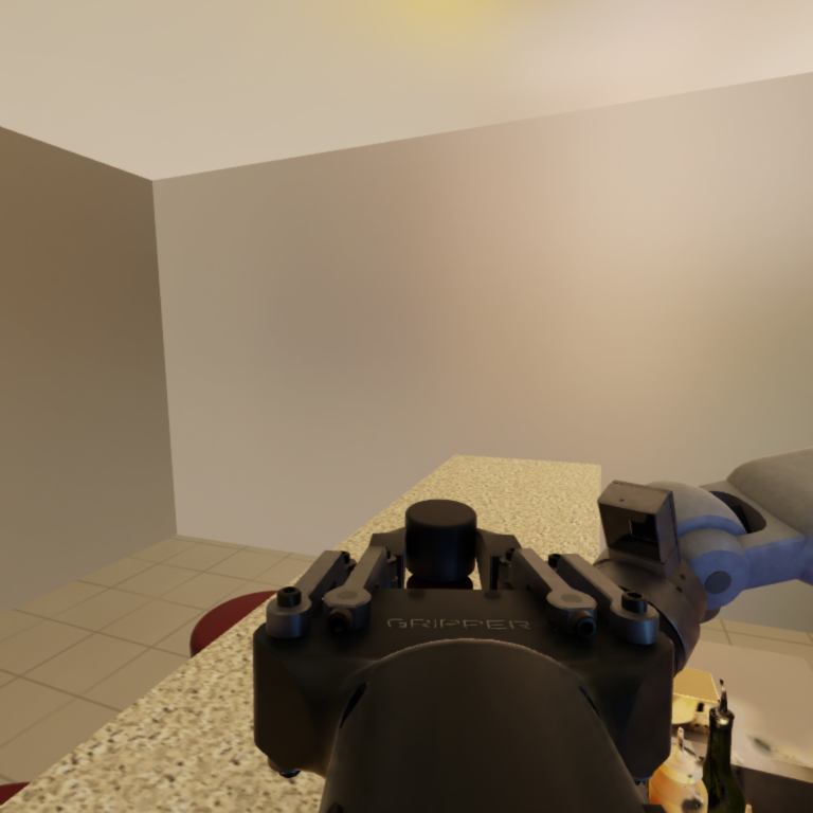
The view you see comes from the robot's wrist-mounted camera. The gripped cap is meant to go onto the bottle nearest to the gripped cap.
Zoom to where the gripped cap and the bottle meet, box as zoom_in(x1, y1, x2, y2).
zoom_in(380, 490, 520, 630)
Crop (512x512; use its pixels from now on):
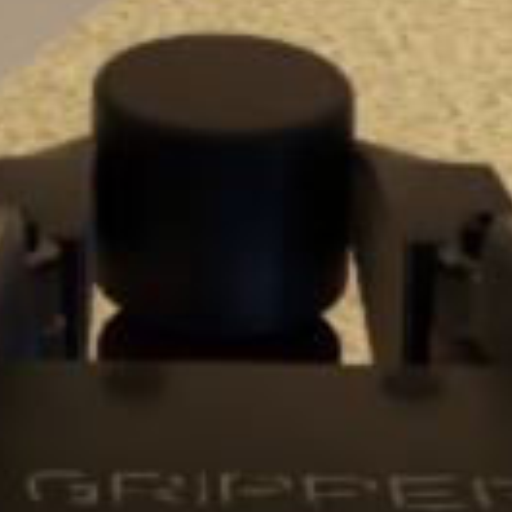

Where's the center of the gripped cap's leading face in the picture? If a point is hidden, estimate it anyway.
(218, 266)

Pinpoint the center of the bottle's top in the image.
(218, 337)

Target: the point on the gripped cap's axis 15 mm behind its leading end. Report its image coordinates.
(221, 150)

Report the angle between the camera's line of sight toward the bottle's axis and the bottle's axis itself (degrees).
64.0

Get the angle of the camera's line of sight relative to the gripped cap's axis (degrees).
61.3

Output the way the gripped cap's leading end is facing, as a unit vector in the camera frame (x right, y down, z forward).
[-0.01, 0.98, 0.20]

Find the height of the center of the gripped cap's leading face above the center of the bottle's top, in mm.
3

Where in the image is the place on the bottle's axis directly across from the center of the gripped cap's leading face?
(218, 312)

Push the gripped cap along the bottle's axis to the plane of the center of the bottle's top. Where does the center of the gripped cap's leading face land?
(219, 290)

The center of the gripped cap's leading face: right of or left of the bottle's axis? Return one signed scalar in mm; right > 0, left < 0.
0

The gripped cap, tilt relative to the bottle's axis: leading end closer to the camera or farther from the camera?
farther

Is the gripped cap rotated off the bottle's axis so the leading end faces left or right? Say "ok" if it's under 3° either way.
ok

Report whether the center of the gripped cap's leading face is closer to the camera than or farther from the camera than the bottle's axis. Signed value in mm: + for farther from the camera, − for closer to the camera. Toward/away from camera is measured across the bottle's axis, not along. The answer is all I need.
12

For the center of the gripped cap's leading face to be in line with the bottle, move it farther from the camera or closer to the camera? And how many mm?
12 mm closer

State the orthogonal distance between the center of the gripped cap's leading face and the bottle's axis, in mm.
12

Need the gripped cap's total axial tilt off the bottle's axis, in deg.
4.9
